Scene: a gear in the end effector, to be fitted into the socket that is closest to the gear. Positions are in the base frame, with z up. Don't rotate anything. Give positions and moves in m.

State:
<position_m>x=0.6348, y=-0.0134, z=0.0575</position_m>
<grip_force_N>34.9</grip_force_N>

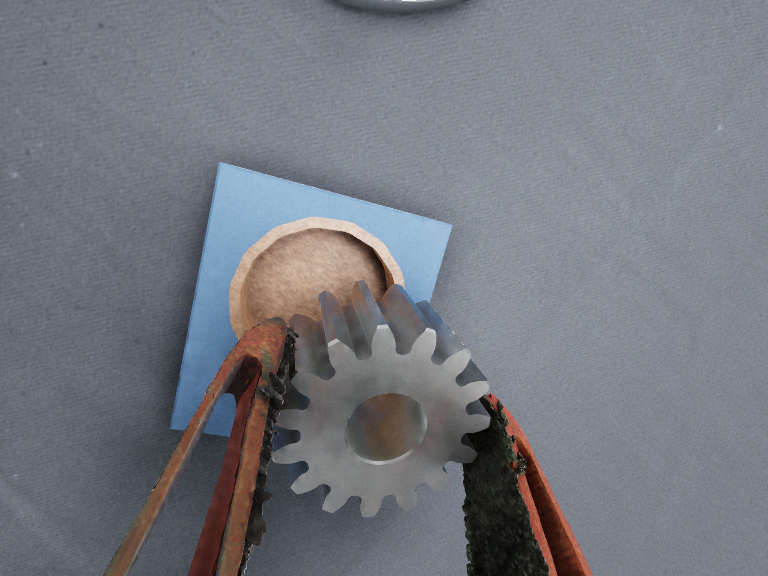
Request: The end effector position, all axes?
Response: x=0.6348, y=-0.0134, z=0.0575
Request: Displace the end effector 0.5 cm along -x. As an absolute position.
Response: x=0.6298, y=-0.0134, z=0.0575
